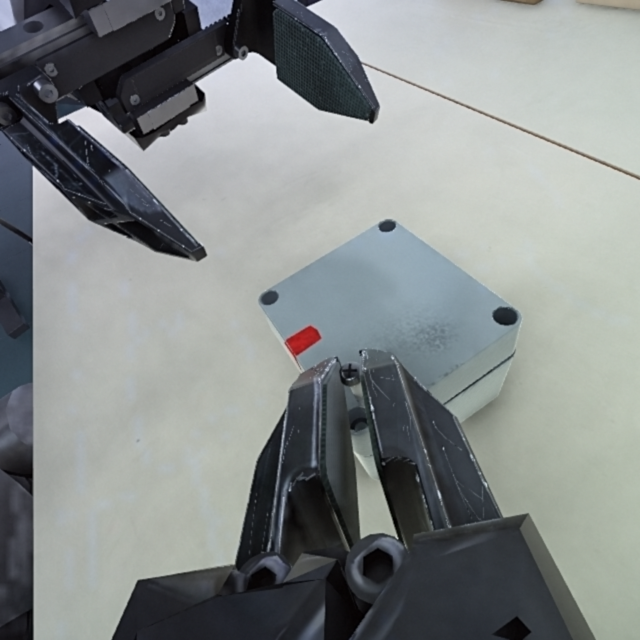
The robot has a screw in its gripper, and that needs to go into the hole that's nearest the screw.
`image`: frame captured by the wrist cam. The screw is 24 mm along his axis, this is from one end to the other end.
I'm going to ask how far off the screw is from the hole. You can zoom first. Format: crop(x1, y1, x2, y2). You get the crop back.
crop(320, 350, 430, 460)
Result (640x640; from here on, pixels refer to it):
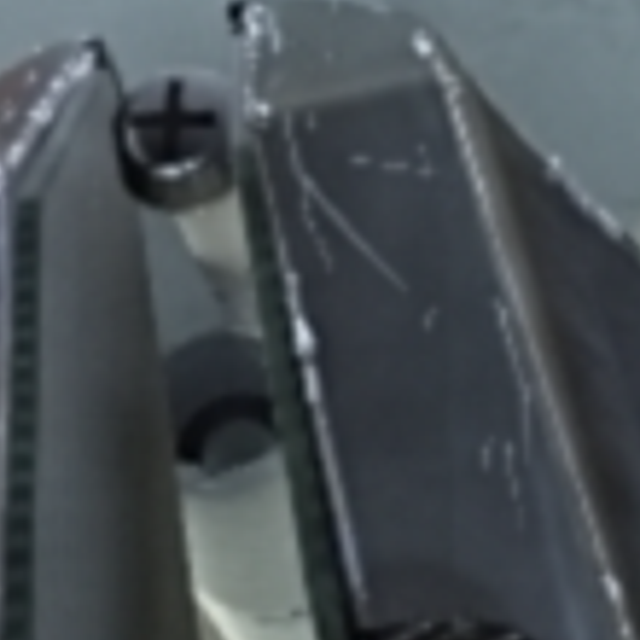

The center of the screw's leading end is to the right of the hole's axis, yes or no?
yes

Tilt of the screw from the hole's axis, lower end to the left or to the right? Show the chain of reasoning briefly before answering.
Lower end at (263, 307)
20 mm back along its center line: (190, 155)
If it were straight, that would be at (210, 138)
The difference has a component of 24.6 px to the left
At about 20.63 px/mm, that's 24.6 / 20.63 = 1.2 mm
Its back end leans asin(1.2 / 20) = 3° that way, so its lower end points to the right
So: right
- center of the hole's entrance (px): (218, 397)
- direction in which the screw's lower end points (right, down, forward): [0.27, 0.54, 0.79]
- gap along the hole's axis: 2.4 mm
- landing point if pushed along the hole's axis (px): (269, 325)
